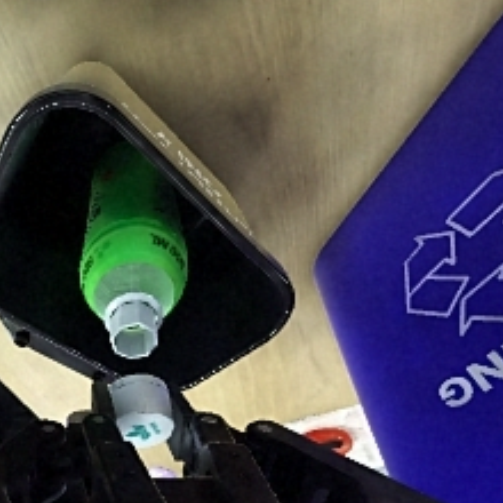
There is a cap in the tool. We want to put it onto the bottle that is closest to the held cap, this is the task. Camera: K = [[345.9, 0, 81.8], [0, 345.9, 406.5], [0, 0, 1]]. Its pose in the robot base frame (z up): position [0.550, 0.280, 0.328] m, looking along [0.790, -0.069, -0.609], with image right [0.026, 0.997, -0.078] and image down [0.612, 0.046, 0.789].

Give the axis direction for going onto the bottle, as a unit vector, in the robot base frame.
[0.00, 0.00, -1.00]

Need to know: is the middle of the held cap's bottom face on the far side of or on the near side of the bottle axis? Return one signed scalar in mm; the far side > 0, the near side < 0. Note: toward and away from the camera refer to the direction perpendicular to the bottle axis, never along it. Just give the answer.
5.3

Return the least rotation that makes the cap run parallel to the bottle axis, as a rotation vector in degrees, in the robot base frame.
[6, -1, 0]

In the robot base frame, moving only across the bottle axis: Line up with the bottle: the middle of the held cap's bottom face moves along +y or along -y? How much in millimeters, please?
0.8 mm -y

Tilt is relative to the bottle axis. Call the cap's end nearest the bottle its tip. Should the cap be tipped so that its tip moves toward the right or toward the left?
Its tip should move toward the right.

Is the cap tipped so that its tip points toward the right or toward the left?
Its tip points toward the left.

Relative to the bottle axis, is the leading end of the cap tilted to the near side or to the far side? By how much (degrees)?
2° to the near side

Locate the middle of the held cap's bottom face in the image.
(135, 394)

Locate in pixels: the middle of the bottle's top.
(133, 341)

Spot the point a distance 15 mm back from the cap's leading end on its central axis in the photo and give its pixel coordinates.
(139, 421)

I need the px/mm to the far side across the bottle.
1.5

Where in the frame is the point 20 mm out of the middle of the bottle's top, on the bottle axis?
(134, 370)

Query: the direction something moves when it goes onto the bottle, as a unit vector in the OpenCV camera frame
[0.08, -0.79, 0.61]

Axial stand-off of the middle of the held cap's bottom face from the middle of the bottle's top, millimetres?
30.9 mm

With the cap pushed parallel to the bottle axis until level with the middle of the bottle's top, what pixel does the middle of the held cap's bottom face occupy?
(134, 349)

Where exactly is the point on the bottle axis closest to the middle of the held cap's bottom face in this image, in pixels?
(134, 387)

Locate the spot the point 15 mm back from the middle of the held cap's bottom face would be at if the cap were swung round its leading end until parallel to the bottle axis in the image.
(135, 420)
